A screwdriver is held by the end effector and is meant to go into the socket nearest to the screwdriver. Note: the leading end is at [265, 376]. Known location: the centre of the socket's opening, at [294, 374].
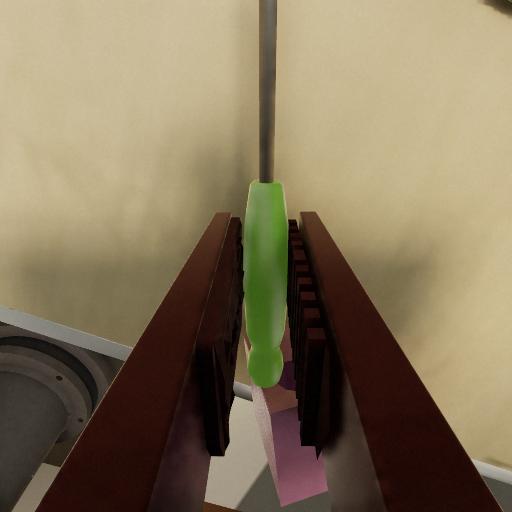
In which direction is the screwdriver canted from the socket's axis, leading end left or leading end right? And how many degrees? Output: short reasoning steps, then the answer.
Leading end at [265, 376]
50 mm back along its center line: [266, 209]
If it were straight, that would be at [244, 208]
The difference has a component of 21.8 px right
At about 4.56 px/mm, that's 21.8 / 4.56 = 4.8 mm
Its tail end leans asin(4.8 / 50) = 6° that way, so its leading end points left
So: left, 6°
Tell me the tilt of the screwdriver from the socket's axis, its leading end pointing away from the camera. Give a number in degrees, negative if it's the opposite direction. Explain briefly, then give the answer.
If it were straight, the screwdriver would be seen about 44° from end-on
It's seen about 43° from end-on
Its tail end leans 44 - 43 = 1° closer to the camera, so its leading end points farther from the camera
So: 1
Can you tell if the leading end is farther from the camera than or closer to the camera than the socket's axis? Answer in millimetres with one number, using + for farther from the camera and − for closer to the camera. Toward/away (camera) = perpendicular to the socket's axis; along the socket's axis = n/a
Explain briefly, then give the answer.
Leading end at [265, 376], socket at [294, 374]
Gap along the axis ≈ 7.4 mm
Pushed straight in, it lands at [267, 394]
Its miss has a component of 18.1 px closer to the camera
Scale that way ≈ 2.59 px/mm
Offset = 18.1 / 2.59 = 7.0 mm
So: -7.0
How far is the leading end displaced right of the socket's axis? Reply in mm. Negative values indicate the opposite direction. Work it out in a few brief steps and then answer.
Leading end at [265, 376], socket at [294, 374]
Gap along the axis ≈ 7.4 mm
Pushed straight in, it lands at [267, 394]
Its miss has a component of 29.4 px left
Scale that way ≈ 3.26 px/mm
Offset = 29.4 / 3.26 = 9.0 mm
So: -9.0
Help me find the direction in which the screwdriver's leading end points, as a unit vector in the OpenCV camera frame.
[0.01, 0.90, 0.44]
